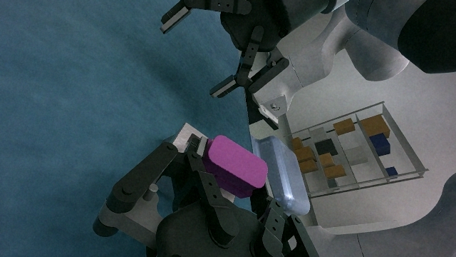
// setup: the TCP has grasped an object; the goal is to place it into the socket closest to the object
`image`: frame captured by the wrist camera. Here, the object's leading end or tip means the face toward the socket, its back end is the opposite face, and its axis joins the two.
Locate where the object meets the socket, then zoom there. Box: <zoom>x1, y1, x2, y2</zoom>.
<zoom>160, 120, 290, 250</zoom>
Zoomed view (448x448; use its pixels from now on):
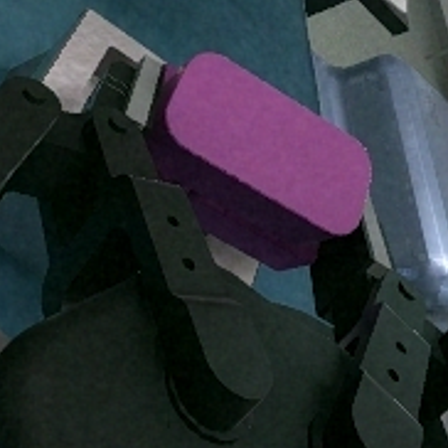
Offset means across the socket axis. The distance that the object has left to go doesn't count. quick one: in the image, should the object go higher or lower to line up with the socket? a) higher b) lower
a
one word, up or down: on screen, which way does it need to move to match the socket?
up
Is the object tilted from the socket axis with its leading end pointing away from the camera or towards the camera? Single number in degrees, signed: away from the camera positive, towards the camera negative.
7
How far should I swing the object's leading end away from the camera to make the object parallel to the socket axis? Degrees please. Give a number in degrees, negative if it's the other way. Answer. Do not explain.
-7
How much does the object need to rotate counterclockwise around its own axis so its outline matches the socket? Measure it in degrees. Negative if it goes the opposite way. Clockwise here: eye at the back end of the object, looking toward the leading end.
-1
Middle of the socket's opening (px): (171, 139)
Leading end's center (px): (211, 177)
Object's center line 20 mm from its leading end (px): (241, 160)
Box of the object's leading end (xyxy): [96, 82, 309, 274]
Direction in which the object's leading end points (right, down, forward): [-0.45, 0.41, 0.80]
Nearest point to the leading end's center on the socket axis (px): (188, 129)
